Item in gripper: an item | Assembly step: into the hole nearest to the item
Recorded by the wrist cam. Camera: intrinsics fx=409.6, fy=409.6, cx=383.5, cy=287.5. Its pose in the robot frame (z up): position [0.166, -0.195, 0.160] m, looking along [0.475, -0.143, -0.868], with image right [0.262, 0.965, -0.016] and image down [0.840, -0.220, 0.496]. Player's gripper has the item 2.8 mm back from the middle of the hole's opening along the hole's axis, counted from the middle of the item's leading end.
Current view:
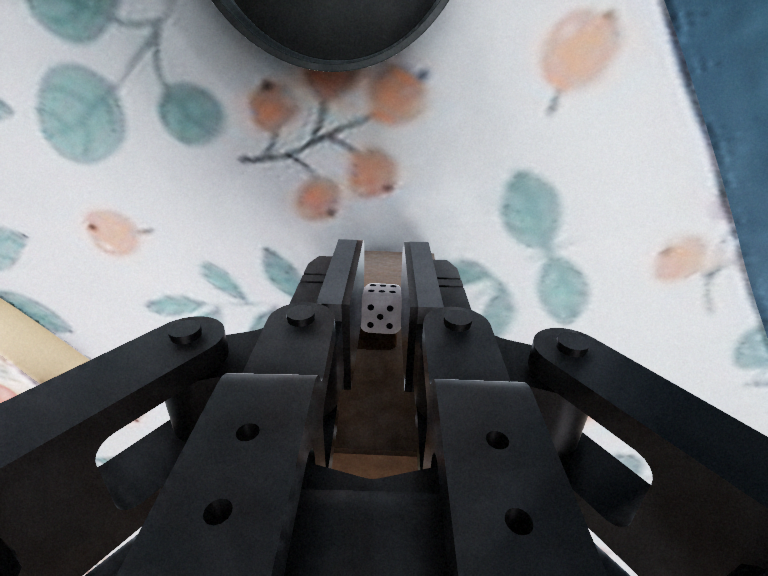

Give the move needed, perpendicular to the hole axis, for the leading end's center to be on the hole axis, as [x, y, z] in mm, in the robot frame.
[-0.7, -2.4, 0.2]

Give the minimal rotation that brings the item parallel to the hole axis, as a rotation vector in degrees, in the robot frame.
[3, 9, 0]

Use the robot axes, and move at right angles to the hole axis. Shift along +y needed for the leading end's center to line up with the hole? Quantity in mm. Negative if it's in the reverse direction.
-2.4

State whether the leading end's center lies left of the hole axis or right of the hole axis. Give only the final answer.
right

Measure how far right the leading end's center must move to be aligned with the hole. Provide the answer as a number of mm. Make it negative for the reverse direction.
-2.5

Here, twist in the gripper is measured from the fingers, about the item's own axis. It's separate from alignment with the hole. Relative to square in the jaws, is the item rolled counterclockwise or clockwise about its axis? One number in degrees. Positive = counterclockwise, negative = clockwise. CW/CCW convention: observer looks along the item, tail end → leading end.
-4

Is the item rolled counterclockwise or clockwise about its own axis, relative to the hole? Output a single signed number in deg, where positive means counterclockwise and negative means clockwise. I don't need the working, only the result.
-3

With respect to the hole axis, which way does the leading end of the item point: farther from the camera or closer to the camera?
closer

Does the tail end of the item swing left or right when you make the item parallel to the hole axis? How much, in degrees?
0 degrees
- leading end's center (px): (381, 327)
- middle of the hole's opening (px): (372, 334)
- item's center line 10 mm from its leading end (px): (382, 295)
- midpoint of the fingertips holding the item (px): (382, 283)
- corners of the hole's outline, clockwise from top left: (351, 320), (396, 322), (396, 350), (346, 348)
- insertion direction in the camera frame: [-0.03, 0.87, 0.50]
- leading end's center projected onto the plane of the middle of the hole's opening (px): (381, 334)
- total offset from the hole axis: 2.5 mm
